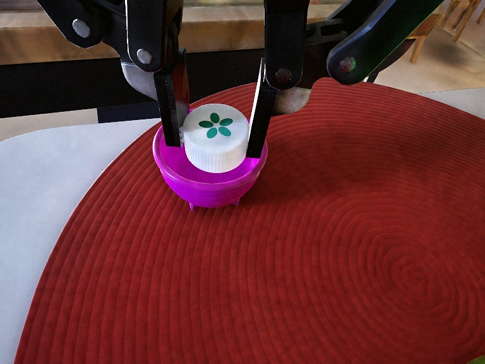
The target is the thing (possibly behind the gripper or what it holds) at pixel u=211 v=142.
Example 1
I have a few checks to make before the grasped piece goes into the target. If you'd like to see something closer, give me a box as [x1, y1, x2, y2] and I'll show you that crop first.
[120, 60, 350, 290]
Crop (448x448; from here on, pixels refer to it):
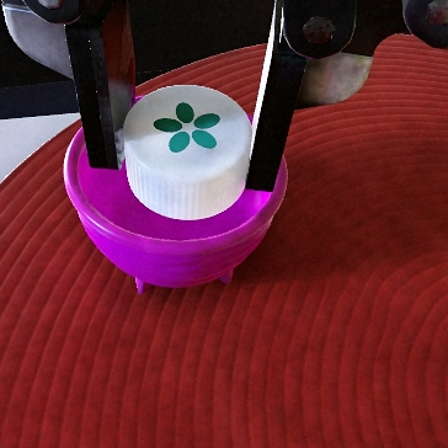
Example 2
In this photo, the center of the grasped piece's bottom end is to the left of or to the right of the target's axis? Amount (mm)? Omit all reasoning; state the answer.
right, 2.6 mm
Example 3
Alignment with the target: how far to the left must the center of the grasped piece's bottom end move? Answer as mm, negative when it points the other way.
2.6
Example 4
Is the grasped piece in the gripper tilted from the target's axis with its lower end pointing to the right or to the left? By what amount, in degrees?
right, 1 degree
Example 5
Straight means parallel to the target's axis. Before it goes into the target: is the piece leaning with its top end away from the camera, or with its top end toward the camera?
toward
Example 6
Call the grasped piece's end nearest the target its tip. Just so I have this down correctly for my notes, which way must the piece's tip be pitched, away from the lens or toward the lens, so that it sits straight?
Toward
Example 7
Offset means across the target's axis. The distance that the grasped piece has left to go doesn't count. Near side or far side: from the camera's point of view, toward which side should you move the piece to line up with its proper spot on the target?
Far side
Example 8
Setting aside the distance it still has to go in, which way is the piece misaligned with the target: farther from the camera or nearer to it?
Nearer
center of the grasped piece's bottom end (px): (187, 172)
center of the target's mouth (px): (178, 160)
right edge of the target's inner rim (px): (277, 163)
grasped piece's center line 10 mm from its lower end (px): (188, 145)
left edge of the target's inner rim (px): (74, 156)
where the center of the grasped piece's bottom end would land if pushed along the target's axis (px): (187, 186)
